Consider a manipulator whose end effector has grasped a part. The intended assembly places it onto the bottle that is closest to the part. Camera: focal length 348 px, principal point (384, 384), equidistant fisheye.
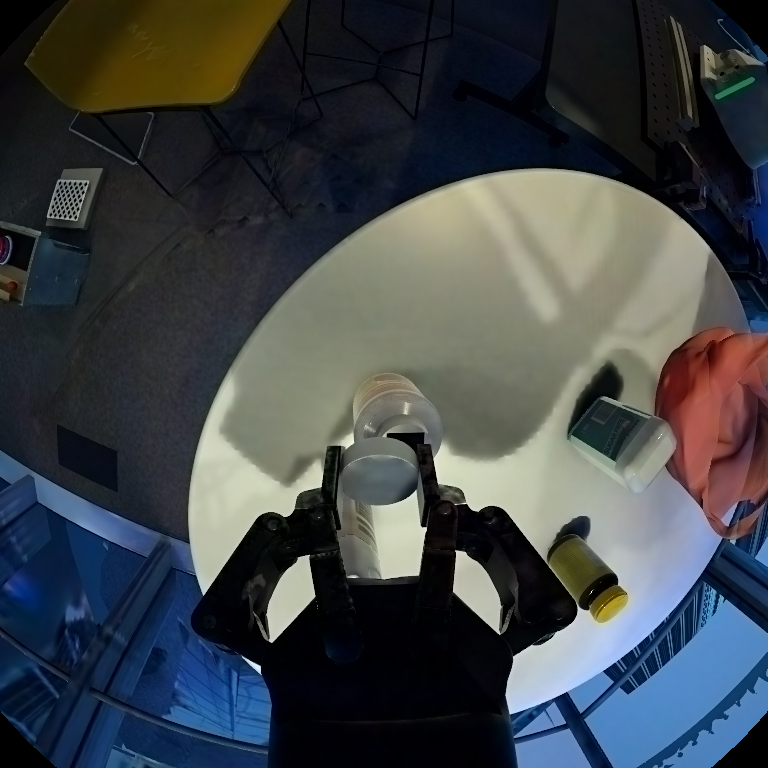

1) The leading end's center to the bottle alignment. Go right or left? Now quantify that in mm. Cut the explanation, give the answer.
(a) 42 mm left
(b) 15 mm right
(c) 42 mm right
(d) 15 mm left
b
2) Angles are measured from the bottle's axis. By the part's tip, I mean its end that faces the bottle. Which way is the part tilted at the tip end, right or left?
Right
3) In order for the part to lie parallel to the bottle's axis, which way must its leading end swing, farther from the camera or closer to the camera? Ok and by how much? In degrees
Farther, 21.6 degrees
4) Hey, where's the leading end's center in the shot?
(378, 464)
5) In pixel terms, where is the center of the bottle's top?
(405, 450)
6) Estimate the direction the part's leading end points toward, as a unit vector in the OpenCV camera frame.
[-0.04, -0.57, 0.82]
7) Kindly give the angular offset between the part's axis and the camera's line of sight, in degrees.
48.4 degrees
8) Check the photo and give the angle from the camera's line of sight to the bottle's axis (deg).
24.7 degrees
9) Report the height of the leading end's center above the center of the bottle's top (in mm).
15 mm
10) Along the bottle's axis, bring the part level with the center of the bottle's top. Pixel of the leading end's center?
(376, 452)
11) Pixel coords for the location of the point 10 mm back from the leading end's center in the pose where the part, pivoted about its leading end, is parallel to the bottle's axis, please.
(380, 473)
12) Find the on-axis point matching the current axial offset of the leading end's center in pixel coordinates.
(409, 461)
